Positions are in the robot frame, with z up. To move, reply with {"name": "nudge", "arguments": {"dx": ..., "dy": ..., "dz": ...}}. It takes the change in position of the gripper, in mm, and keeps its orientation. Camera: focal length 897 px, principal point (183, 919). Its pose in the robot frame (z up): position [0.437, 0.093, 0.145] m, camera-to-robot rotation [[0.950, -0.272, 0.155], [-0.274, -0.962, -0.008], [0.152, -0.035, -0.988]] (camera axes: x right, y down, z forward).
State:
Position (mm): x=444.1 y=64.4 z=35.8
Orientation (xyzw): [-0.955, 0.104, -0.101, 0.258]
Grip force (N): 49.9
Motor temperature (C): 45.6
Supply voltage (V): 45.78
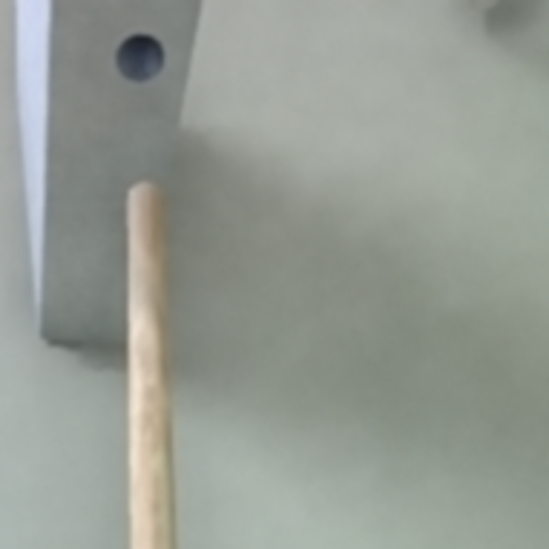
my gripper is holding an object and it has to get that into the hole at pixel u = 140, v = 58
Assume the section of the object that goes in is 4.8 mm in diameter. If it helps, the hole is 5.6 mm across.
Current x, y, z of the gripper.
x=444.1 y=64.4 z=35.8
